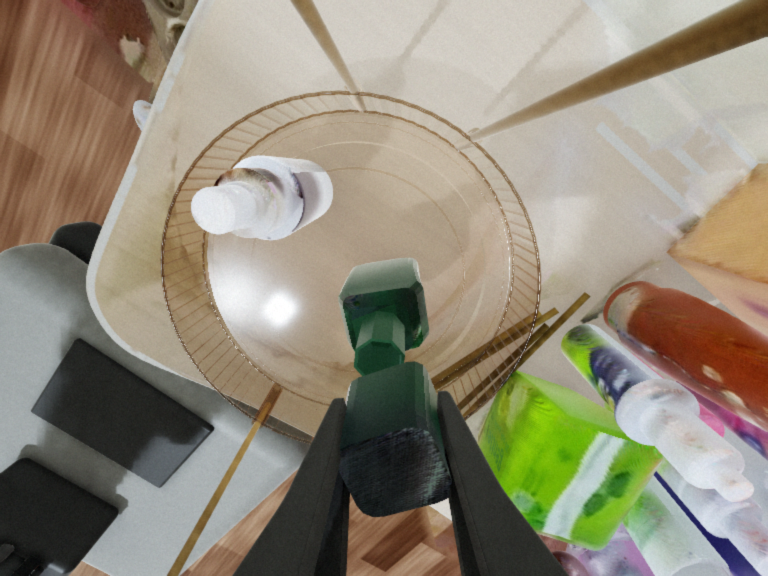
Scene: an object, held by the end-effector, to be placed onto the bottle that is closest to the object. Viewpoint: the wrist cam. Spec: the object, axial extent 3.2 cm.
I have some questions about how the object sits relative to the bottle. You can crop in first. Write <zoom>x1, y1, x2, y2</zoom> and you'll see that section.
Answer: <zoom>240, 280, 480, 520</zoom>
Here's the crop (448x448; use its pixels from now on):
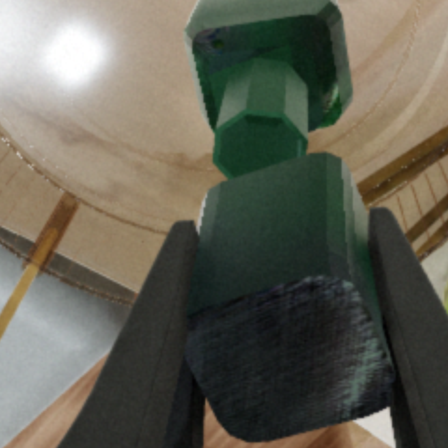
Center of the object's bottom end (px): [291, 229]
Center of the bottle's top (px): [259, 151]
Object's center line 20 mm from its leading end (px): [289, 303]
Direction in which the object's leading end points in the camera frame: [0.05, -0.27, 0.96]
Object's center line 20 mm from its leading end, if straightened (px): [290, 310]
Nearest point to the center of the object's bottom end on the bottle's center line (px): [251, 230]
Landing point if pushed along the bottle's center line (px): [293, 151]
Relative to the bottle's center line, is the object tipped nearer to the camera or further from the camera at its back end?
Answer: Nearer
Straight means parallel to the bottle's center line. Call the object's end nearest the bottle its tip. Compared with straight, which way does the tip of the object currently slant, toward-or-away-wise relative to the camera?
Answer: Away from the camera
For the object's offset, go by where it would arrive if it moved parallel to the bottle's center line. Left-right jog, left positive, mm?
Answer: 7.9 mm
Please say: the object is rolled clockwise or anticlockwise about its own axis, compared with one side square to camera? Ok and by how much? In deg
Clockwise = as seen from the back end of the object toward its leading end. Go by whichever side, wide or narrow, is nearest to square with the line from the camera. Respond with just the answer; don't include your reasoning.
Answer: 22.3° anticlockwise
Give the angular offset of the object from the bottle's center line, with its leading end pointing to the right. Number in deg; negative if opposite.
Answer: +0.6
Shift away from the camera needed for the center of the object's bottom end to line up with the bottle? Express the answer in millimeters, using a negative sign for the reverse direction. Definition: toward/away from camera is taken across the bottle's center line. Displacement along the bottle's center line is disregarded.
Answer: +0.8
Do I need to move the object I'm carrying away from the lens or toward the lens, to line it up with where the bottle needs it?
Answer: I need to move it away from the lens.
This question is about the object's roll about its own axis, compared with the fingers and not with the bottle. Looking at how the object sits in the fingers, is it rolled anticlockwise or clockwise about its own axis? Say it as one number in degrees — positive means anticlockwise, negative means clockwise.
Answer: +16.2
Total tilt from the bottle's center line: 4.0°
